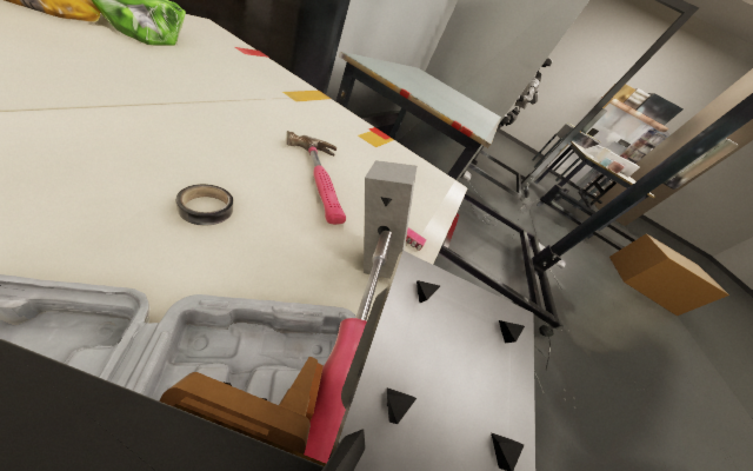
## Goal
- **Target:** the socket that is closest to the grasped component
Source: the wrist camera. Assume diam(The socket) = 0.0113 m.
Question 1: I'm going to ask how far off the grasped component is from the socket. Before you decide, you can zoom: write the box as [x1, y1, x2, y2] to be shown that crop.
[310, 180, 430, 300]
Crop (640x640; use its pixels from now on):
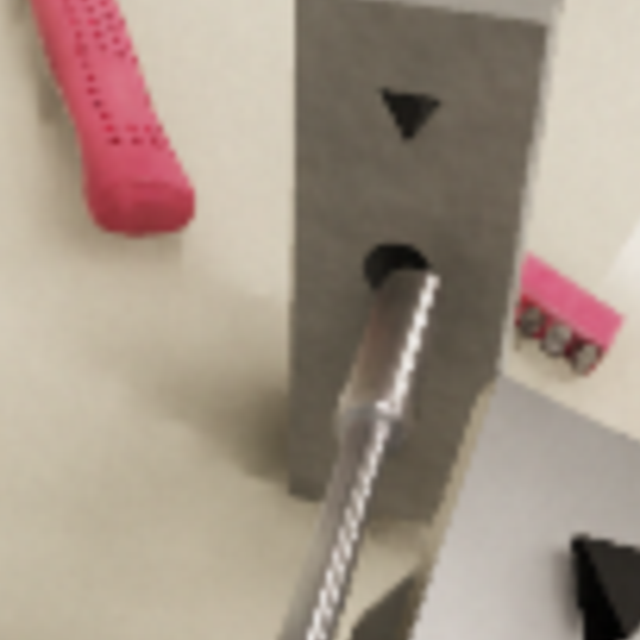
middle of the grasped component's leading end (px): [412, 294]
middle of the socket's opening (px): [397, 271]
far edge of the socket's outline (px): [388, 297]
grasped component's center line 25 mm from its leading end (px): [381, 395]
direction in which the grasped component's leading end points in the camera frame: [0.21, -0.56, 0.81]
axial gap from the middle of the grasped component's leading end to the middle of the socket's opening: 8.7 mm
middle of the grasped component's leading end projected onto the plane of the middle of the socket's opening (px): [423, 262]
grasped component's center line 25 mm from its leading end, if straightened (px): [378, 401]
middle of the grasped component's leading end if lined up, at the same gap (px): [386, 304]

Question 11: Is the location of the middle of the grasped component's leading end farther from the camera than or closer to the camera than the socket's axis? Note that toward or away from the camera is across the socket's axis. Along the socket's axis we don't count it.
closer

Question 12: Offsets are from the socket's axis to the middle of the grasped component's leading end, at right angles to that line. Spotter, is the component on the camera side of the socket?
Yes

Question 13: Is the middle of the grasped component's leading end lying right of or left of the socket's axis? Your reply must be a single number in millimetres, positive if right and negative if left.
+3.4

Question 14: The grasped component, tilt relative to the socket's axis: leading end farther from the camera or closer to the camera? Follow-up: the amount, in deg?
3° farther

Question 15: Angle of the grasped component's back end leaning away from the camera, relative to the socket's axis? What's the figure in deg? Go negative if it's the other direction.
-3
